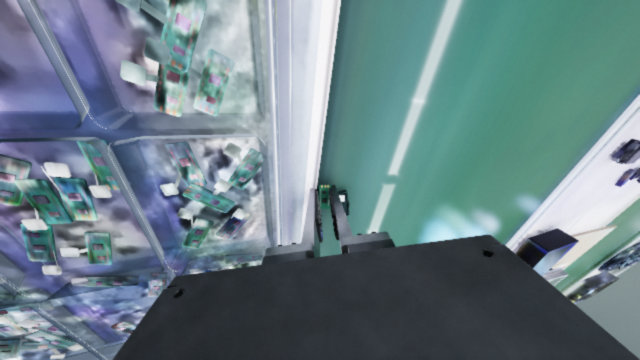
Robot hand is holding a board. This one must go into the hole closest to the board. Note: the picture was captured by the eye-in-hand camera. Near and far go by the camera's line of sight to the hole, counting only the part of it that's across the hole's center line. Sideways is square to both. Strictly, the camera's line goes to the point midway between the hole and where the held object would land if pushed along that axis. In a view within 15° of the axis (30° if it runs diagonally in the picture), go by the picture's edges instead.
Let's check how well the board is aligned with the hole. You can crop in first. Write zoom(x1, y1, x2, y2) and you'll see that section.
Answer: zoom(280, 130, 380, 230)
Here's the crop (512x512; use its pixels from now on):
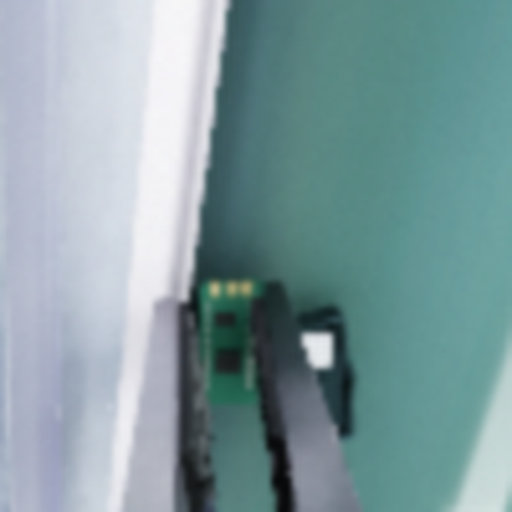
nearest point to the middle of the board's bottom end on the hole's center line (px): (318, 396)
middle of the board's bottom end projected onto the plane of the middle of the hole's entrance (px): (225, 336)

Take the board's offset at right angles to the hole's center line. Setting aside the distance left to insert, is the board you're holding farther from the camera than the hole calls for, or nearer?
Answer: Nearer

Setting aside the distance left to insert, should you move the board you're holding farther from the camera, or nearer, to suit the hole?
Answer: Farther

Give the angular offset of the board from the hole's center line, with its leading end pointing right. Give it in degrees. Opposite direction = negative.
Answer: 13.0

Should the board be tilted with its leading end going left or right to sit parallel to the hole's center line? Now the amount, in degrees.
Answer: 13.0 degrees left
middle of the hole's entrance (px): (315, 390)

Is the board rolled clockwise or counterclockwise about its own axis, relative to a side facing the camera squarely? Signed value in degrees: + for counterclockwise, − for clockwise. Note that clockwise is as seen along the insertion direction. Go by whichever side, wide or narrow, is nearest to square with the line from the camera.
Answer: -6.4
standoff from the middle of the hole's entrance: 2.0 mm
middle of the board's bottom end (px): (229, 342)

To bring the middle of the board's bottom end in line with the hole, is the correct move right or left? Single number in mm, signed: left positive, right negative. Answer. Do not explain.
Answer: -9.9

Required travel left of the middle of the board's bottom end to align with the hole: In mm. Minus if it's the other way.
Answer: -9.9
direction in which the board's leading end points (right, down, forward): [-0.05, -0.58, 0.81]
